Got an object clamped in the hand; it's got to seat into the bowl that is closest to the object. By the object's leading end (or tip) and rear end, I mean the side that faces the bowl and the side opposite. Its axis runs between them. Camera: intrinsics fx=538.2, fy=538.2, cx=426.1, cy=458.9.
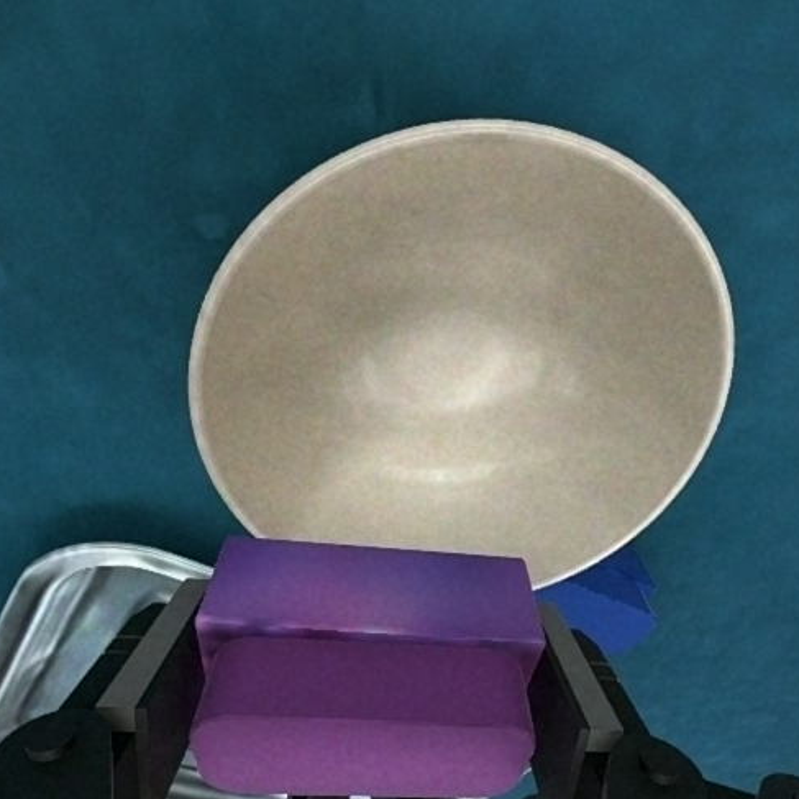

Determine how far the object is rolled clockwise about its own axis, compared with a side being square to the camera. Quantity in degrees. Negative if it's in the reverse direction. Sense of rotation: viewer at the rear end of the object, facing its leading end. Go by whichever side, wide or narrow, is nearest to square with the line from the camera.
+1
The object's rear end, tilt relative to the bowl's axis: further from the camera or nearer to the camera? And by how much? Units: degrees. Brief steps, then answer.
If it were straight, the object would be seen about 49° from end-on
It's seen about 50° from end-on
Its rear end leans 50 - 49 = 1° further from the camera, so its leading end points nearer to the camera
So: 1 degree further
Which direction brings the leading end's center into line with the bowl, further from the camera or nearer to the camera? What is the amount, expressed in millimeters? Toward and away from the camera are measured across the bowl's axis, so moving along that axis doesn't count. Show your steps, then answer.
Leading end at (374, 593), bowl at (467, 432)
Gap along the axis ≈ 20.8 mm
Pushed straight in, it lands at (373, 528)
Its miss has a component of 85.0 px further from the camera
Scale that way ≈ 3.28 px/mm
Offset = 85.0 / 3.28 = 25.9 mm
So: 25.9 mm nearer
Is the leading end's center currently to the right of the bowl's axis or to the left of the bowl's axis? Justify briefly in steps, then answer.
Leading end at (374, 593), bowl at (467, 432)
Gap along the axis ≈ 20.8 mm
Pushed straight in, it lands at (373, 528)
Its miss has a component of 103.5 px to the left
Scale that way ≈ 4.18 px/mm
Offset = 103.5 / 4.18 = 24.8 mm
So: left
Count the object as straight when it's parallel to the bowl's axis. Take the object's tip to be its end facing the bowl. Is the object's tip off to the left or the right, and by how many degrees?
The right, 4°
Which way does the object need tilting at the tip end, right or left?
Left
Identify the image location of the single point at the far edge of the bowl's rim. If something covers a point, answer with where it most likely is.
(474, 599)
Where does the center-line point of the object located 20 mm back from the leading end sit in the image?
(367, 675)
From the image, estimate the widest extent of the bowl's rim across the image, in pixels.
531
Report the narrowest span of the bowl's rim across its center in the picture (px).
455
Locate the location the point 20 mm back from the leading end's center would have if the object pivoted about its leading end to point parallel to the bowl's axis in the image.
(374, 674)
